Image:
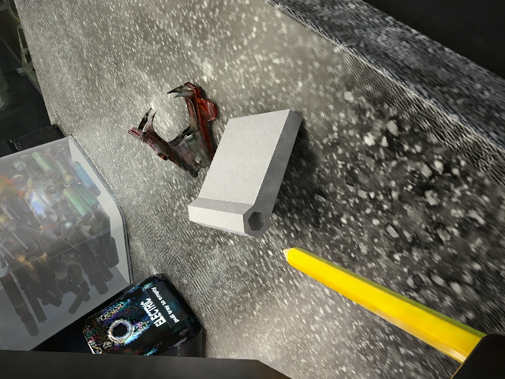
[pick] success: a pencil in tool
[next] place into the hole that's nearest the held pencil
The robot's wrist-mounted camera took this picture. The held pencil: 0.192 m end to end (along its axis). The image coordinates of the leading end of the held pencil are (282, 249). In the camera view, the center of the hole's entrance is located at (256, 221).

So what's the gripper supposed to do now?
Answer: Tilt the pencil's rear end 5° up in the image and 11° away from the camera, pivoting on its leading end. Shift the pencil 9 mm up in the image and 1 mm away from the camera. Then push it straight in.
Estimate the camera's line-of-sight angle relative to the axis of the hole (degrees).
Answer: 32°
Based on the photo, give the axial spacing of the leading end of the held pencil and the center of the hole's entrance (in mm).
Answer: 25 mm
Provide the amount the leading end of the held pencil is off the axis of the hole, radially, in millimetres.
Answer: 9 mm
